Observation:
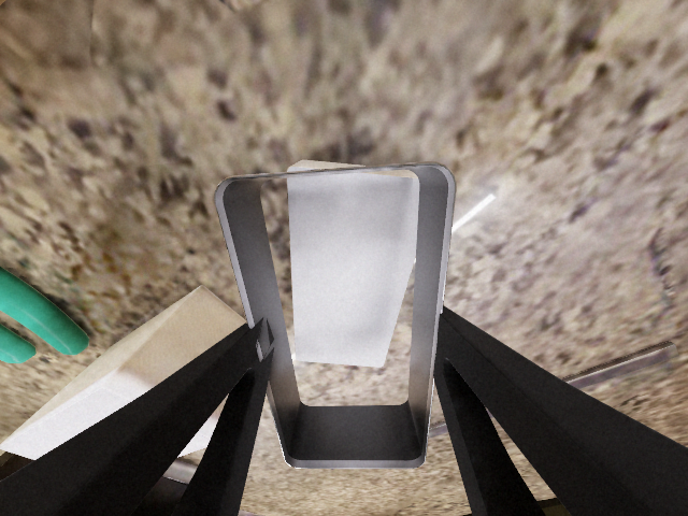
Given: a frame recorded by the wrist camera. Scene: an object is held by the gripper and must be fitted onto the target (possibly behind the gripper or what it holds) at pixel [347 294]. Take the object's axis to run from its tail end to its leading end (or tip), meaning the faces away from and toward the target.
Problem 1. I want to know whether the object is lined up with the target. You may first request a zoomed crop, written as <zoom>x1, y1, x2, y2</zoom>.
<zoom>170, 106, 580, 516</zoom>
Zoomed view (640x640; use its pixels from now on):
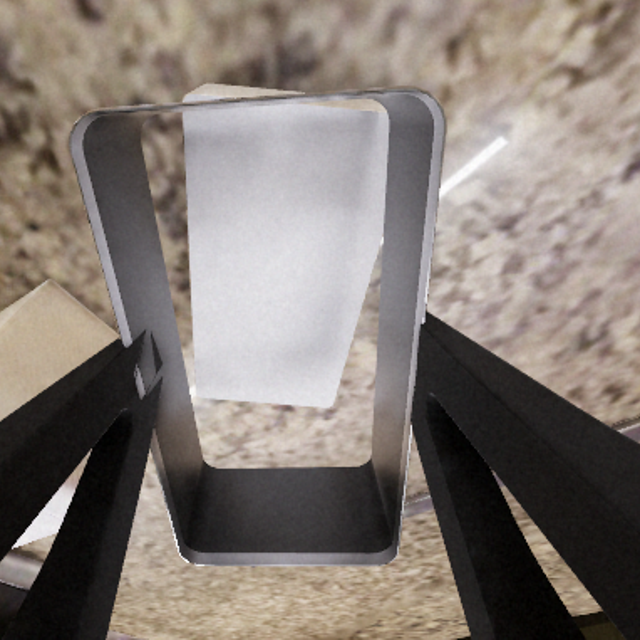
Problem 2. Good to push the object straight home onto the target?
No. Swing the object's tail end 9.5° away from the viewer, pivoting on its leading end. Twist it 9.2° clockwise, as seen from its tail end. Then slide it straight on.
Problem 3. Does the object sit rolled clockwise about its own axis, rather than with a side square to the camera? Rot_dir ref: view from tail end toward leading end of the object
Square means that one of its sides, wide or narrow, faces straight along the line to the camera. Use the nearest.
No
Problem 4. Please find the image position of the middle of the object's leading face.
(276, 325)
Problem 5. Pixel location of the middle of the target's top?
(277, 293)
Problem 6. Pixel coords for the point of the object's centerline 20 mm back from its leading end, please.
(274, 387)
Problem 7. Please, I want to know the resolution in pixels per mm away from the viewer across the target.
2.8
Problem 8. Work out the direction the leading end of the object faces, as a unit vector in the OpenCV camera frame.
[0.03, -0.35, 0.93]
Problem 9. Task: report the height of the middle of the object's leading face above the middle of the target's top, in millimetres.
12 mm
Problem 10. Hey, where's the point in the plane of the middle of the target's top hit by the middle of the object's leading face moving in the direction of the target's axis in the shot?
(277, 293)
